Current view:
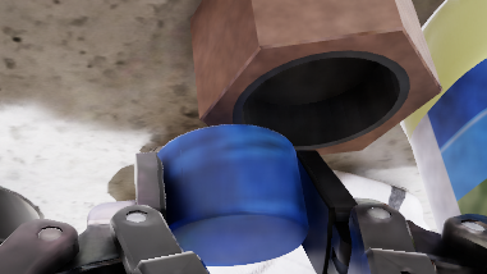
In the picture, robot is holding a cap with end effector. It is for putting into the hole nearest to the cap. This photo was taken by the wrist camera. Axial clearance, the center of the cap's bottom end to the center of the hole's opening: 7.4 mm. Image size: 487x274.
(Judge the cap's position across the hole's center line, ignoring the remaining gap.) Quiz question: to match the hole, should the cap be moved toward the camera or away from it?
Toward it

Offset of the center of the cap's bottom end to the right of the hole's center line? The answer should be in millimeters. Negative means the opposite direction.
-28.9

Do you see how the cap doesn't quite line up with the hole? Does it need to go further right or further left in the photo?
It needs to go further right.

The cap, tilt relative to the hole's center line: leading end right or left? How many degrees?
1 deg right

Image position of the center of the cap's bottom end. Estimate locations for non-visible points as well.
[223, 160]

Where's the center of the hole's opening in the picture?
[318, 107]

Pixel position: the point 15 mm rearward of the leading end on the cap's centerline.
[227, 206]

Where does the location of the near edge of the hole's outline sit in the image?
[317, 59]

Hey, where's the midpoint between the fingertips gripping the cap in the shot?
[222, 181]

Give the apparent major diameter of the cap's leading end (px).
143

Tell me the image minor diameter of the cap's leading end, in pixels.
68

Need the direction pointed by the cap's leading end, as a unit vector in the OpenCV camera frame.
[-0.02, -0.88, 0.47]

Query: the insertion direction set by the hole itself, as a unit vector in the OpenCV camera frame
[-0.04, -0.88, 0.48]

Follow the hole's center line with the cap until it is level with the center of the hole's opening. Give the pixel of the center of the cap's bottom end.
[220, 139]

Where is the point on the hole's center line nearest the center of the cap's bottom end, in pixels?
[323, 129]
